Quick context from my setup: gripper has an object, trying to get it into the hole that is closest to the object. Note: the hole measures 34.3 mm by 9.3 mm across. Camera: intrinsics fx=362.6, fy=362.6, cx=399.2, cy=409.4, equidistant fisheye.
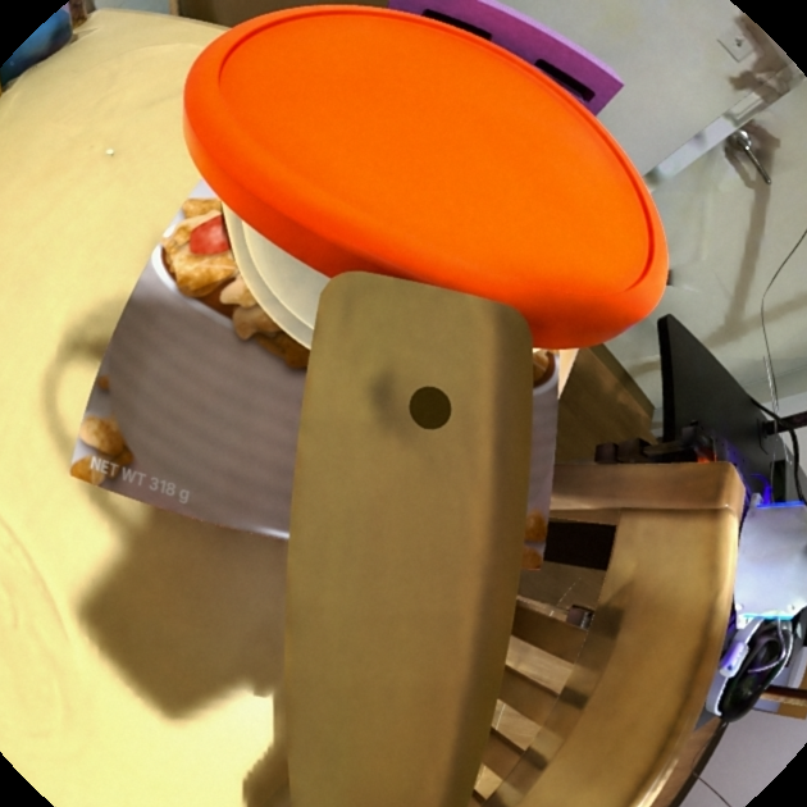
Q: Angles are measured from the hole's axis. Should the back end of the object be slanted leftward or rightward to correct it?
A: It should be slanted leftward.
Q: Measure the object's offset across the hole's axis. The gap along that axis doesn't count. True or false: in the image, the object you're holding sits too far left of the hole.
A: False
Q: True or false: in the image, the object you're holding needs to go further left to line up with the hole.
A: True
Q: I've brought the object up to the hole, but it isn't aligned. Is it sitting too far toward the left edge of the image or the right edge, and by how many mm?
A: The right edge, 13.2 mm
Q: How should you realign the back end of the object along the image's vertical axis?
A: Tilt it up
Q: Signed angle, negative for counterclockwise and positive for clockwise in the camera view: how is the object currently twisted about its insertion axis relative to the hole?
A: -4°
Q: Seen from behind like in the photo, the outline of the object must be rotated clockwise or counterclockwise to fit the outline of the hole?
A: clockwise
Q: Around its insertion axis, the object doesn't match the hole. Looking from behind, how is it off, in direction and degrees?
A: Counter-clockwise by 4°
